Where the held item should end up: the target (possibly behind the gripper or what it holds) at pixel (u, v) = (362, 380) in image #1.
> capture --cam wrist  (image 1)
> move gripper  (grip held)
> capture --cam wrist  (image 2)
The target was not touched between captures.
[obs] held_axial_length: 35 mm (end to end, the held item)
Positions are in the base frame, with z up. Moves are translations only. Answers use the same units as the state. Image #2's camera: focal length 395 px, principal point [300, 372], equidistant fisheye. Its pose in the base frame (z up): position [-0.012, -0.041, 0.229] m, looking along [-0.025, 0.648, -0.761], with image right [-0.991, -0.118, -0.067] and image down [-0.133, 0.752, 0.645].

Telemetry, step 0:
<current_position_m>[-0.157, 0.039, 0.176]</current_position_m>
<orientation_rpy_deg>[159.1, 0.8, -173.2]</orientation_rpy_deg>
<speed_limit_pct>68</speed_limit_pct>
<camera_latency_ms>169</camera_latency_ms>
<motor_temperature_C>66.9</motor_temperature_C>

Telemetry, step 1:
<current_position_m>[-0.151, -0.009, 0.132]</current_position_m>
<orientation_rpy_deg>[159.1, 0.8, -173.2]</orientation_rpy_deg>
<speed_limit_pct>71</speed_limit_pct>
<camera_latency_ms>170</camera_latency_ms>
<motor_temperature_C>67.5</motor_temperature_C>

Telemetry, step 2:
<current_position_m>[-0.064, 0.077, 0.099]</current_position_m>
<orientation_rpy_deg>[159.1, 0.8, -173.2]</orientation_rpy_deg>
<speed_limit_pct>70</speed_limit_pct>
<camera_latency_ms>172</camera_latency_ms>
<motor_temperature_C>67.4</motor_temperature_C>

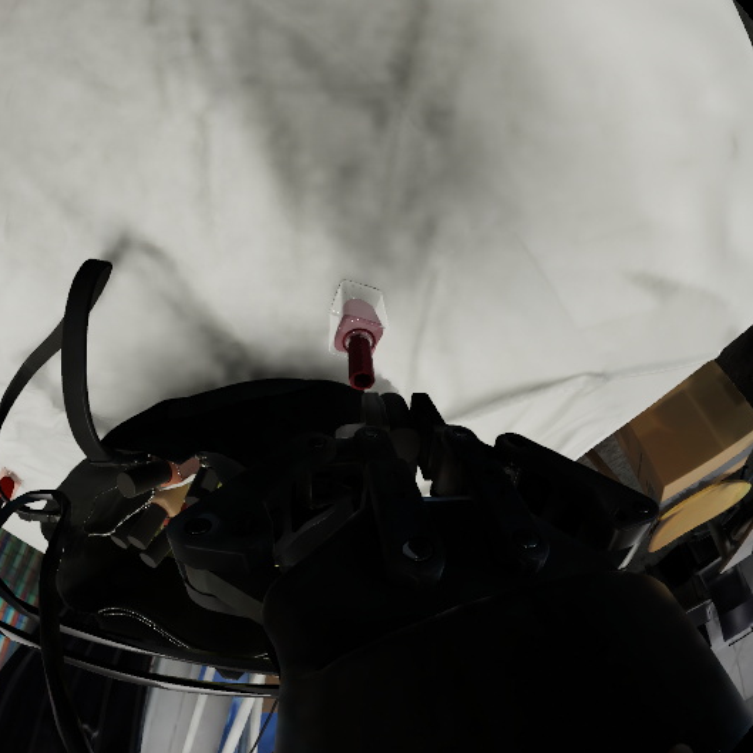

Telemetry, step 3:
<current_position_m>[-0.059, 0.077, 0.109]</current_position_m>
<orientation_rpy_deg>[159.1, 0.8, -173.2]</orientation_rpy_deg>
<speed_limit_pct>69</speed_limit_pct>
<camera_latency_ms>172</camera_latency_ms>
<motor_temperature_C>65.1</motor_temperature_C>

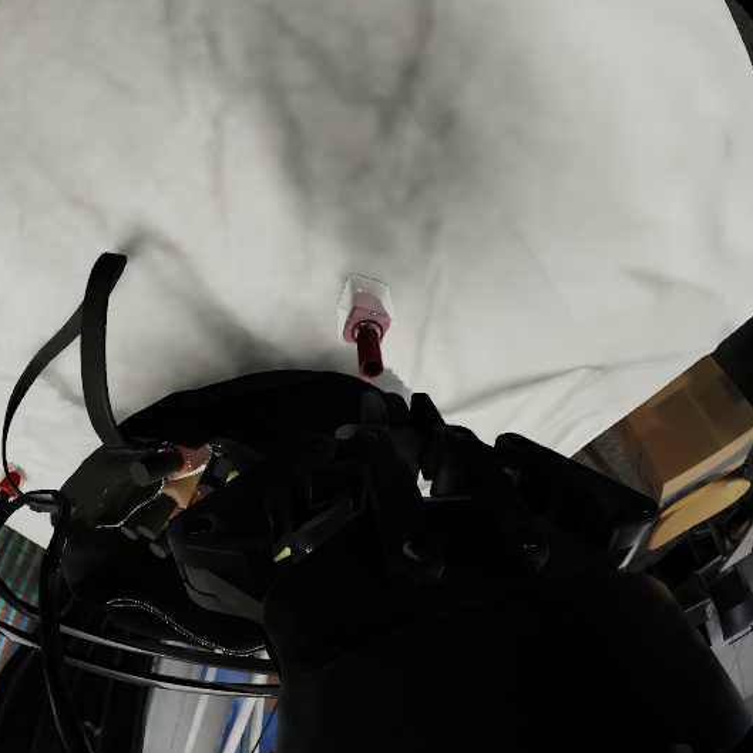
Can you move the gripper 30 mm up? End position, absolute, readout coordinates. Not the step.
[-0.059, 0.077, 0.139]
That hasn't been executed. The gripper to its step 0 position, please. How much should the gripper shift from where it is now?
[-0.098, -0.038, 0.067]
